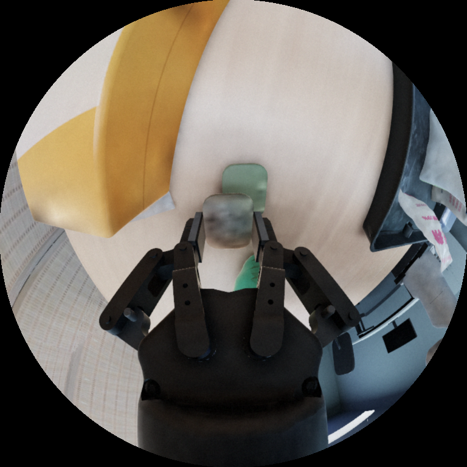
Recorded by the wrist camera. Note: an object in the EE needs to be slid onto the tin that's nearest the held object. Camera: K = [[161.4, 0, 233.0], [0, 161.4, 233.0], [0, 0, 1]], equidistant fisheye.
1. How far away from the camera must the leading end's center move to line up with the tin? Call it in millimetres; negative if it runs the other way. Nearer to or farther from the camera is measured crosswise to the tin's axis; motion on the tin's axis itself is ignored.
-14

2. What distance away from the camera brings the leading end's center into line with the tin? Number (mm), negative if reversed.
-14

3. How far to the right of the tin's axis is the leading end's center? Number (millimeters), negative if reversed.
-17

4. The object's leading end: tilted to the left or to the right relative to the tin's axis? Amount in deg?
1 degree right

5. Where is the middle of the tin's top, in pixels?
(244, 193)

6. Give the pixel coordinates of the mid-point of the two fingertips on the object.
(228, 224)

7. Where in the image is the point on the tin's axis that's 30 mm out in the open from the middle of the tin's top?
(249, 210)

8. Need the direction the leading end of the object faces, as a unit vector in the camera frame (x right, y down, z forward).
[-0.03, -0.61, 0.79]

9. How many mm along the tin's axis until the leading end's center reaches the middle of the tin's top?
21 mm

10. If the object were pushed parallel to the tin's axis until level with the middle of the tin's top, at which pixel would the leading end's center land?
(227, 210)
